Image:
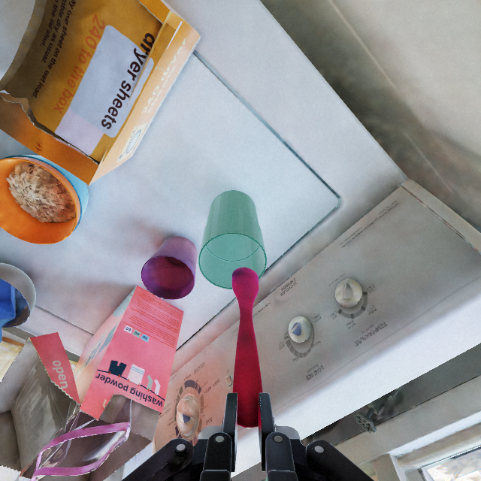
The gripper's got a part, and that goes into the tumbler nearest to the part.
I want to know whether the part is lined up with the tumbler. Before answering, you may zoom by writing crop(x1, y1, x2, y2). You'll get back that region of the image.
crop(180, 200, 330, 350)
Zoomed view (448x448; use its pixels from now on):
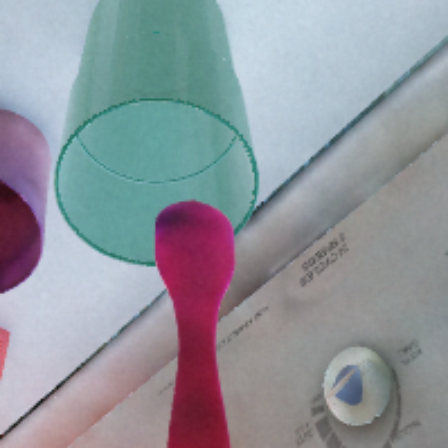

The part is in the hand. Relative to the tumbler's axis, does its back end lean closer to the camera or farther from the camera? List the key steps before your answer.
If it were straight, the part would be seen about 36° from end-on
It's seen about 34° from end-on
Its back end leans 36 - 34 = 2° closer to the camera, so its leading end points farther from the camera
Final answer: Closer

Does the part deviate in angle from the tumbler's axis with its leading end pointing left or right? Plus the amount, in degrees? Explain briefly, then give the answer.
Leading end at [193, 202]
50 mm back along its center line: [196, 291]
If it were straight, that would be at [198, 295]
The difference has a component of 2.2 px left
At about 3.16 px/mm, that's 2.2 / 3.16 = 0.7 mm
Its back end leans asin(0.7 / 50) = 1° that way, so its leading end points right
Final answer: Right, 1 degree

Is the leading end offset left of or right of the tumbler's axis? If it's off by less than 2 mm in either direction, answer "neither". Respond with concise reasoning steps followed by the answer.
Leading end at [193, 202], tumbler at [156, 187]
Gap along the axis ≈ 10.8 mm
Pushed straight in, it lands at [192, 186]
Its miss has a component of 36.2 px right
Scale that way ≈ 2.64 px/mm
Offset = 36.2 / 2.64 = 13.7 mm
Final answer: Right
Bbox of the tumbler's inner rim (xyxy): [59, 103, 254, 262]
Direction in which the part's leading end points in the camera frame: [0.00, -0.48, 0.88]
